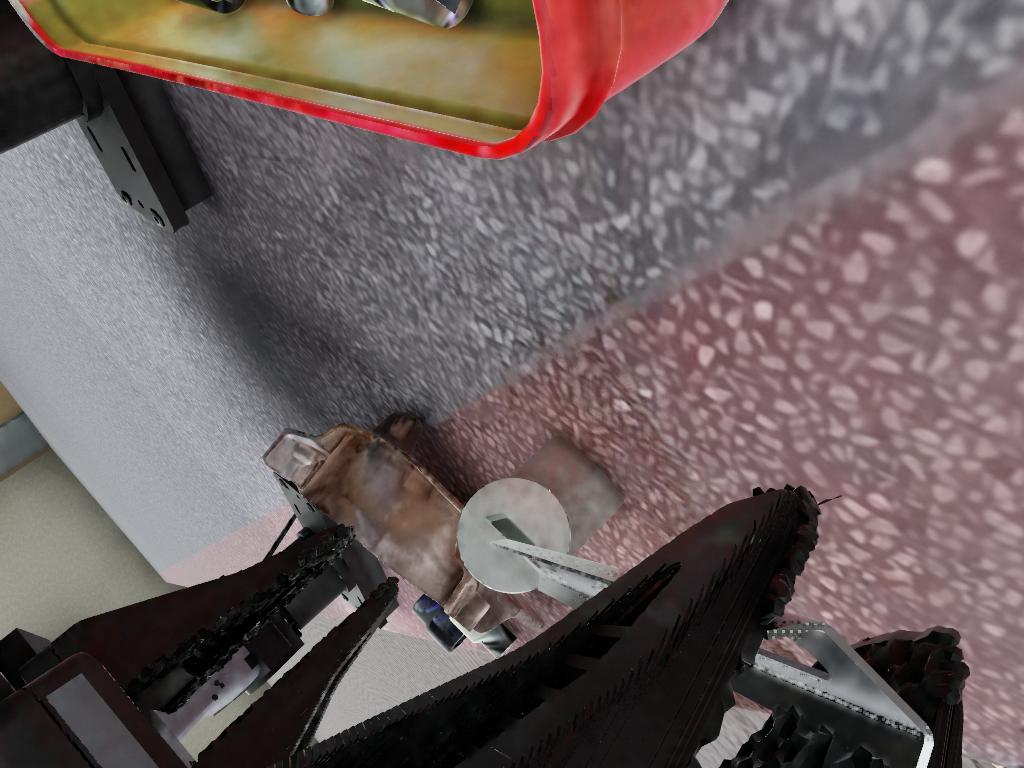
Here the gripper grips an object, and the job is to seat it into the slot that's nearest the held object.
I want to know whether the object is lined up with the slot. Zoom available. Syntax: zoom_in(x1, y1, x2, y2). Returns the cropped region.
zoom_in(420, 430, 620, 630)
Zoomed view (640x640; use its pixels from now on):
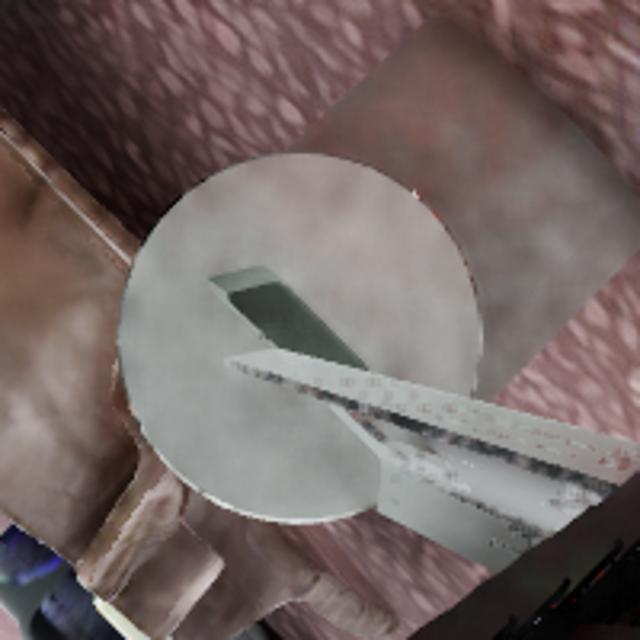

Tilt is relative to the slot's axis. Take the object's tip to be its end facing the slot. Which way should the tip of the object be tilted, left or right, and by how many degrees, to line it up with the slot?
Right, 13.0 degrees

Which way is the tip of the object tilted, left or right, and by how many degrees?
Left, 13.0 degrees

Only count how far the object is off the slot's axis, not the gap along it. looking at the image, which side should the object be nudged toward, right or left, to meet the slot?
left

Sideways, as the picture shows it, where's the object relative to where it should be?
Too far right

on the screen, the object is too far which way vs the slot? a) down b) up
a

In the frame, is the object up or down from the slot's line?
It's down from the line in the frame.

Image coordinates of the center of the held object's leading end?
[318, 419]

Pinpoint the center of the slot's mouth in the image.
[298, 333]

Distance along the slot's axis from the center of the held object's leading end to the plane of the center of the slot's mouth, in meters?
Hard to tell from nearly end-on: about 0.020 to 0.049 m. A side view would settle it.

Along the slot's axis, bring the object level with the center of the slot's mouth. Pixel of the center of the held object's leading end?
[330, 421]

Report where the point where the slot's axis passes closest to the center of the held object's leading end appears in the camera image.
[284, 322]
